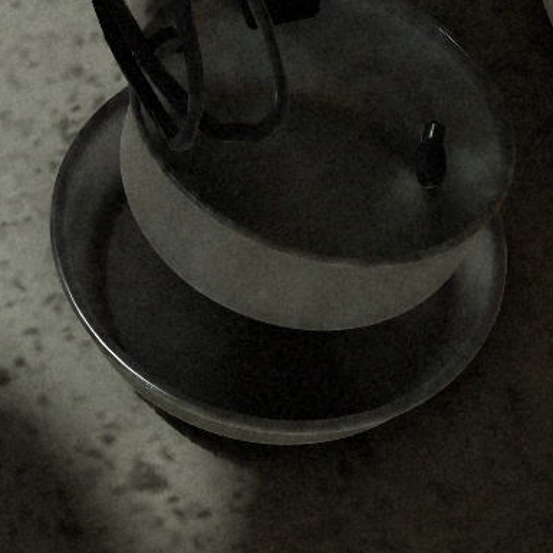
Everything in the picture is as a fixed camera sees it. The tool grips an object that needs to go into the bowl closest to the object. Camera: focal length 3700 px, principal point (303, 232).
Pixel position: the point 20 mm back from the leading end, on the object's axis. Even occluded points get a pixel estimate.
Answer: (304, 163)
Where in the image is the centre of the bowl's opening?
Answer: (280, 233)
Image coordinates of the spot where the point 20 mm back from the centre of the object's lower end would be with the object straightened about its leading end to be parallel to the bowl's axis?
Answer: (296, 169)
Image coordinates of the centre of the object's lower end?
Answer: (286, 209)
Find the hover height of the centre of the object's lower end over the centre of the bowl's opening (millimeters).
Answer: 12
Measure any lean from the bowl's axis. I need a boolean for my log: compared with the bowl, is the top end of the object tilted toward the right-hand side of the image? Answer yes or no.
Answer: yes
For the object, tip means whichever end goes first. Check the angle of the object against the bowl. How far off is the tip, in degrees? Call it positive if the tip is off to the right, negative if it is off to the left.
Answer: -5°
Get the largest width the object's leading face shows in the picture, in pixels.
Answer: 318
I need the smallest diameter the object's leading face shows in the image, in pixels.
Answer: 228
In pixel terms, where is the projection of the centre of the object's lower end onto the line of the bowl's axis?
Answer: (286, 210)
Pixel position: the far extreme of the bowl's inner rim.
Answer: (324, 65)
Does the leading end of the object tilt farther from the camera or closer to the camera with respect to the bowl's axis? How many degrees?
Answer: 8° closer
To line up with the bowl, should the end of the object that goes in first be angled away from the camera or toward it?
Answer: away
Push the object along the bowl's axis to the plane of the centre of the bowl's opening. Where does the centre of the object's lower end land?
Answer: (280, 232)
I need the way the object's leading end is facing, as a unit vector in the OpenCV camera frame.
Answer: [-0.25, 0.64, 0.72]
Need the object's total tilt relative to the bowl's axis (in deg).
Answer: 9
